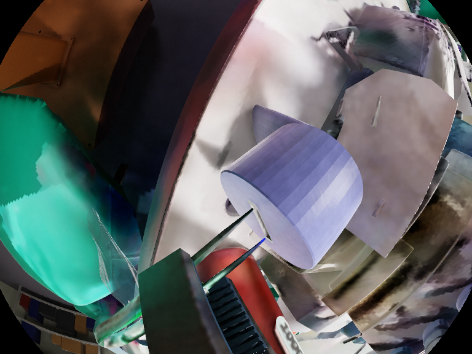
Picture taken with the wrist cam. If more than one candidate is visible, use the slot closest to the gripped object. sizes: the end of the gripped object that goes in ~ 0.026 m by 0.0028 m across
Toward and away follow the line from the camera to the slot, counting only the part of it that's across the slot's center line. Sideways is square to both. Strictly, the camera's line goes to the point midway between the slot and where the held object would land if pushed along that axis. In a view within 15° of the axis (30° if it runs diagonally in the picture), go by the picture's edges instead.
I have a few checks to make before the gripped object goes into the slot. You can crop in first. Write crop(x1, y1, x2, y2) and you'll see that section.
crop(130, 164, 320, 354)
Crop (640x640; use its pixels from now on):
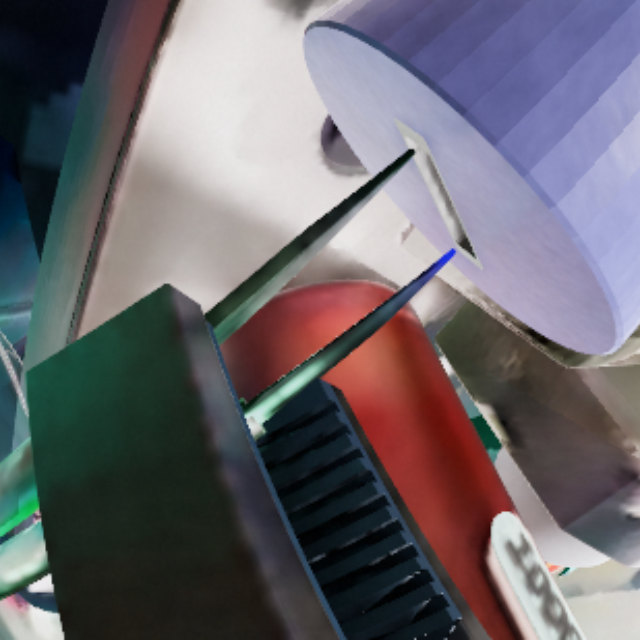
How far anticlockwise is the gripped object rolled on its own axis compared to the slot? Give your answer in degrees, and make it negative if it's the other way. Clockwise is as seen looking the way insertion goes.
-1.7
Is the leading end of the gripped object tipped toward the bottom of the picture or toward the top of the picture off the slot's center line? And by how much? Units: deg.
Up, 0.3°
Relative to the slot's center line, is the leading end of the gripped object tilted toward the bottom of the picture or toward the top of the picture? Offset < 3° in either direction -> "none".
none
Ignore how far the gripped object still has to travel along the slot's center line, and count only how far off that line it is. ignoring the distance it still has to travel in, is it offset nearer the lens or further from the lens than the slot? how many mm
nearer the lens, 4.6 mm
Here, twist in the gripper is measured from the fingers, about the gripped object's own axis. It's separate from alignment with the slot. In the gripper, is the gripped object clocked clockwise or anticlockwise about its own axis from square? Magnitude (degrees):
Clockwise, 1.2°
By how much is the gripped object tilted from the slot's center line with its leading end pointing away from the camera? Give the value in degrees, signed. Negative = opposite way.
-1.3
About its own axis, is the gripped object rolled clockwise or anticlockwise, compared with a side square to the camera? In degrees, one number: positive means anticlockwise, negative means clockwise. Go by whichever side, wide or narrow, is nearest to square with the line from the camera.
33.8
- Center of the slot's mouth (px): [444, 204]
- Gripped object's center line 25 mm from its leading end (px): [300, 325]
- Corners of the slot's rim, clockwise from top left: [402, 134], [428, 152], [477, 260], [456, 243]
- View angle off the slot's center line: 77.0°
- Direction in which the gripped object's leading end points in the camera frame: [0.75, -0.61, 0.27]
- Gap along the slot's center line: 1.3 mm
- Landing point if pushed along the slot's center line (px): [447, 196]
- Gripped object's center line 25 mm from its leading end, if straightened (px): [299, 325]
